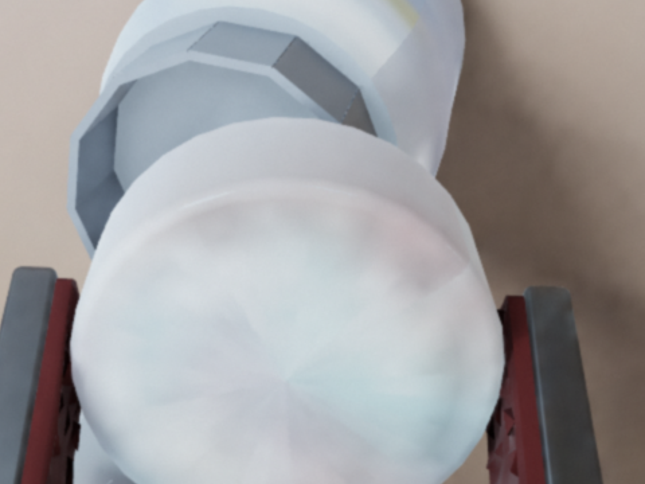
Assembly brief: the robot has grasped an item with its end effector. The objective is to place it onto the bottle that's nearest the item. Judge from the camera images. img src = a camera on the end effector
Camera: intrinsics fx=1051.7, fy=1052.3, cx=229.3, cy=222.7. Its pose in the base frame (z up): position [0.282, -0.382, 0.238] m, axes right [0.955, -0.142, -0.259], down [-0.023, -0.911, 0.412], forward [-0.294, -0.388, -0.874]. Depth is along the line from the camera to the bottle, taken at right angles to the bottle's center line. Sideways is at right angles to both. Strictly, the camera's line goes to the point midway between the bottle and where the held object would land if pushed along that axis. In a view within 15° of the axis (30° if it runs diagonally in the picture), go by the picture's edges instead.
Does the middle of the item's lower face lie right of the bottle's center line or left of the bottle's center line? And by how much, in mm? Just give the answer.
Right, 14.8 mm

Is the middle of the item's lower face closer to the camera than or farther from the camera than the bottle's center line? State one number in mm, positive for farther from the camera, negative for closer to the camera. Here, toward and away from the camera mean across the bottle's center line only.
+0.2

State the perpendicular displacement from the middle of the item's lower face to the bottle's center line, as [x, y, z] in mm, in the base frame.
[-12.1, 8.5, 0.0]

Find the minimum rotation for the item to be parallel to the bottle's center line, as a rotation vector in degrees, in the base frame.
[-5, -12, 0]

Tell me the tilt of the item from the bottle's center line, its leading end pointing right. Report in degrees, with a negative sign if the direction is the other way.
-12.1

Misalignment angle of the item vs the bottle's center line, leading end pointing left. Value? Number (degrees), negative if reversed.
+12.1

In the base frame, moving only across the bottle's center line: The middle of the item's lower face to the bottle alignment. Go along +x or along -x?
-x

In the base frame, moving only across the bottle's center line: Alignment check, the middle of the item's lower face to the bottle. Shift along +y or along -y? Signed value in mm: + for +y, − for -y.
+8.5

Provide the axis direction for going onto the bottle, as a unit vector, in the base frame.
[0.00, 0.00, -1.00]

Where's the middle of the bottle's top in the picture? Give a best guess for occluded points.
[211, 206]

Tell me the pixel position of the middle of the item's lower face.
[285, 291]

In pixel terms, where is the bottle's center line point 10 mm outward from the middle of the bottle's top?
[190, 235]

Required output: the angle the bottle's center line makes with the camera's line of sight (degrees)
28.9 degrees

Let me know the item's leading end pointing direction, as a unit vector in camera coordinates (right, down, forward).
[0.05, -0.47, 0.88]

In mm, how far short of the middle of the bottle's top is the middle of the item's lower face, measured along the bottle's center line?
10.1 mm

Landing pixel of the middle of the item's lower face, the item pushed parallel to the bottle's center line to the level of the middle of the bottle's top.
[300, 258]

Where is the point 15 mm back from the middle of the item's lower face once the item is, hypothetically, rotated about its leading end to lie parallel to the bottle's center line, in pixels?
[259, 349]

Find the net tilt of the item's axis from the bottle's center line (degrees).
12.5 degrees
